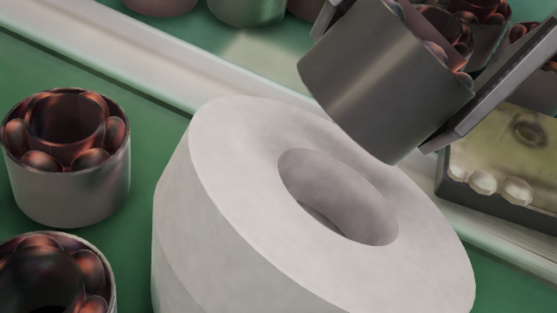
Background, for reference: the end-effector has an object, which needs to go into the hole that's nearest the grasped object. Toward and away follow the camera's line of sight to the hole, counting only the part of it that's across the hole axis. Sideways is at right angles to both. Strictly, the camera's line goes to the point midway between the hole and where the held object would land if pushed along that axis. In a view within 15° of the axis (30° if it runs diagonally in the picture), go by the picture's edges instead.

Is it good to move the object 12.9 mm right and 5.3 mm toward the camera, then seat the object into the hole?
No. Tilt the object's rear end 11° left and 9° toward the camera, pivoting on its leading end. Then make that move, and guide it straight in.
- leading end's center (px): (346, 113)
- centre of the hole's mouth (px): (339, 193)
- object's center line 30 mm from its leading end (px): (418, 45)
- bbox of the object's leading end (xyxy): [295, 62, 396, 166]
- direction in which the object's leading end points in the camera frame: [-0.68, 0.66, 0.32]
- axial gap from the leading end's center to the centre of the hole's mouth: 22.2 mm
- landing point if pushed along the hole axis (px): (311, 165)
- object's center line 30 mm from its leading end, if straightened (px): (401, 33)
